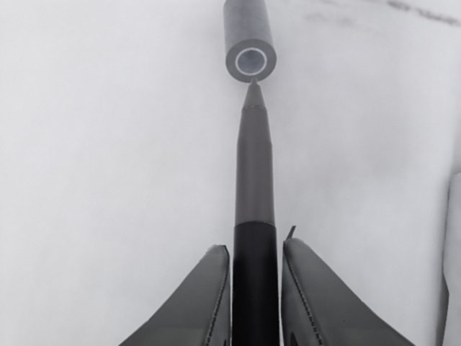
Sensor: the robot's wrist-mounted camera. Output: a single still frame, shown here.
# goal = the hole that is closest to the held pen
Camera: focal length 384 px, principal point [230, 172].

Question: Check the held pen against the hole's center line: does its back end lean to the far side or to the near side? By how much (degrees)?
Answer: far side, 14°

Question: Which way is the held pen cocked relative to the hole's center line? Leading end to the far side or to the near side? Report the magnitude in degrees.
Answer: near side, 14°

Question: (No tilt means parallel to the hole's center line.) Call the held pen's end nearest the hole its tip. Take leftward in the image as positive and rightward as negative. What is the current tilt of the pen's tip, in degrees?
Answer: -5°

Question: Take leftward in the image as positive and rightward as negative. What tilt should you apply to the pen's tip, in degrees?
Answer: 5°

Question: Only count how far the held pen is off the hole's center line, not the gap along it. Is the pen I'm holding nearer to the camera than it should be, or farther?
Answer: It's nearer than it should be.

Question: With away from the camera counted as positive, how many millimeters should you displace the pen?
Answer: 2.8 mm
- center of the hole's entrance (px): [251, 62]
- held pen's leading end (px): [254, 77]
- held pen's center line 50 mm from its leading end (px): [255, 258]
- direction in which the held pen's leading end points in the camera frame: [0.02, -0.90, 0.43]
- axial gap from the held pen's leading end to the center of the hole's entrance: 11.8 mm
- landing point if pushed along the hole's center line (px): [251, 53]
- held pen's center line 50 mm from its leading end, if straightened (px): [273, 233]
